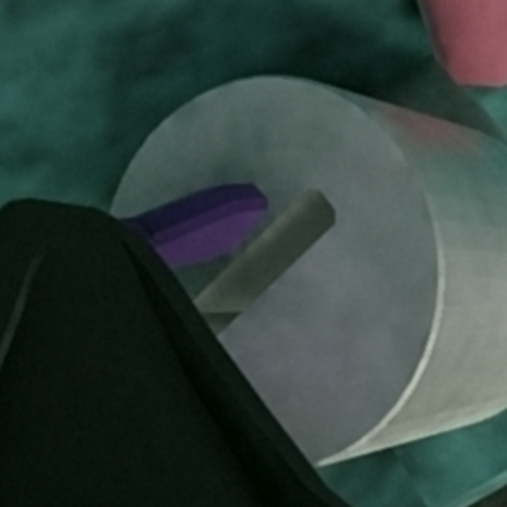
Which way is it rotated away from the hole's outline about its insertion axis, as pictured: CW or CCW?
CCW
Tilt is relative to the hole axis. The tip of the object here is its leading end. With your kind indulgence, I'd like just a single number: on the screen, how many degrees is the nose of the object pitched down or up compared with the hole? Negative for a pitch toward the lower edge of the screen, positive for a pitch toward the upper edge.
+6°
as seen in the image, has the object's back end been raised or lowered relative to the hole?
it's been lowered.
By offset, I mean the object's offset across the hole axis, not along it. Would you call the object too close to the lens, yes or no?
No
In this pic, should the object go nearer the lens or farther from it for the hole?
Nearer
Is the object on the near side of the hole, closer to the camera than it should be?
No
